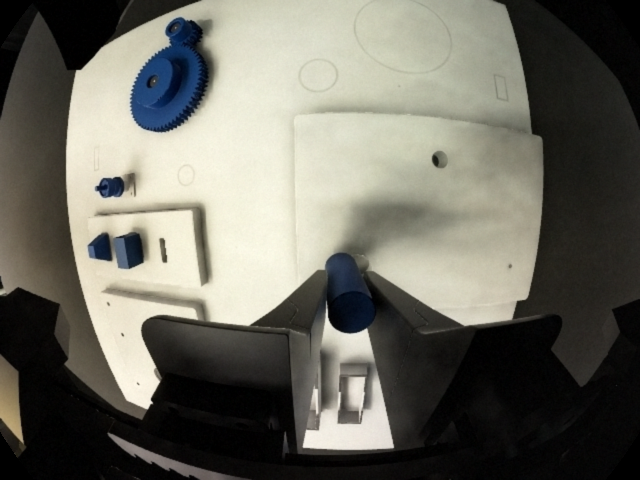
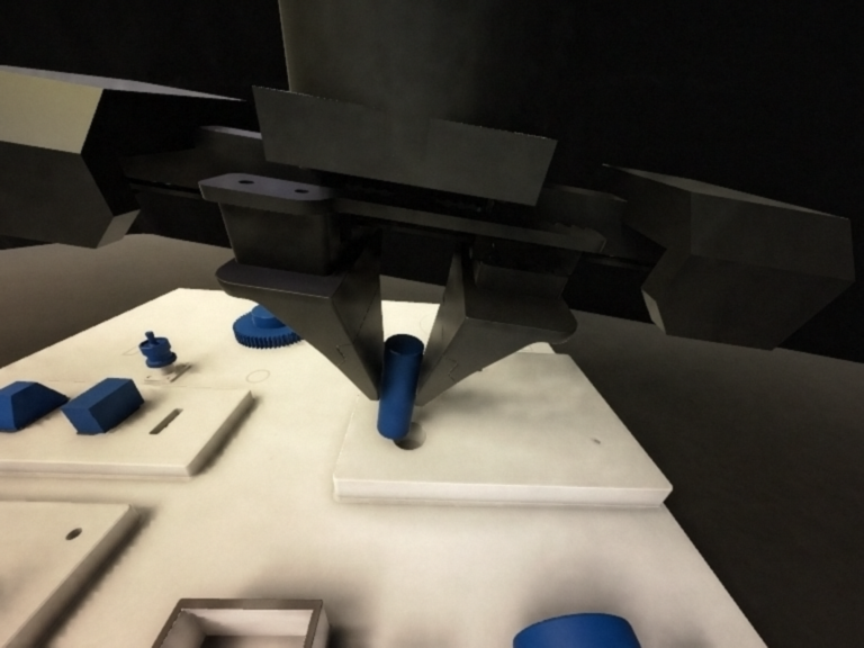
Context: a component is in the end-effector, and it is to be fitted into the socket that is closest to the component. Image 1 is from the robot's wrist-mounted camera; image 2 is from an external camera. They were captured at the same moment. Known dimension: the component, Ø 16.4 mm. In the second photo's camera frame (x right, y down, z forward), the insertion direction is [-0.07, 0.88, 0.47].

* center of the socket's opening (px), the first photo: [356, 269]
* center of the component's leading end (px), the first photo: [340, 267]
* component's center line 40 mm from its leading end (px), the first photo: [349, 302]
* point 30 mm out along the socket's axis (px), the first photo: [359, 293]
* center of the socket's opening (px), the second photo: [409, 434]
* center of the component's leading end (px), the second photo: [393, 426]
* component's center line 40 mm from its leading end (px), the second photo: [402, 361]
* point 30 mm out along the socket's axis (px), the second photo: [411, 388]
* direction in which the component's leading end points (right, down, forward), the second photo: [-0.16, 0.87, 0.47]
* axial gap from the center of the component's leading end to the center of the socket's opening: 3.2 mm
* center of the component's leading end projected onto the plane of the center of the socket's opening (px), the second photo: [393, 430]
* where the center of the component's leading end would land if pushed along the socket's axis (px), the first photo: [340, 265]
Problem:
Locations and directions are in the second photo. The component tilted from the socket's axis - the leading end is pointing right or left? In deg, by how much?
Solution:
left, 5°
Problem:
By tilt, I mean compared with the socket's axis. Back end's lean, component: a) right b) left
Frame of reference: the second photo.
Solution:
a
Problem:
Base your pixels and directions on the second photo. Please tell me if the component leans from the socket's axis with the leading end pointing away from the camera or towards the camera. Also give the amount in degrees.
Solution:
away, 1°
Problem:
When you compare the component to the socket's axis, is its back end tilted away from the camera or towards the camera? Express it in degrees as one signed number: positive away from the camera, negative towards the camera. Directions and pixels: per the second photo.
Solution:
-1
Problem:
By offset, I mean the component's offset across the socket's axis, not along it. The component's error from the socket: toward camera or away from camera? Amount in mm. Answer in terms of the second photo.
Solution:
Away from camera, 2.7 mm.
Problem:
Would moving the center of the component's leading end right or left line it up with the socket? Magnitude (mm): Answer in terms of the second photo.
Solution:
right, 7.9 mm
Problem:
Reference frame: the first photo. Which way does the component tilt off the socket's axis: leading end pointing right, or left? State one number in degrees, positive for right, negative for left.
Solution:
-5
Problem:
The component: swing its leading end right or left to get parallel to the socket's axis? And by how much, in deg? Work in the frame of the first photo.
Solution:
right, 5°
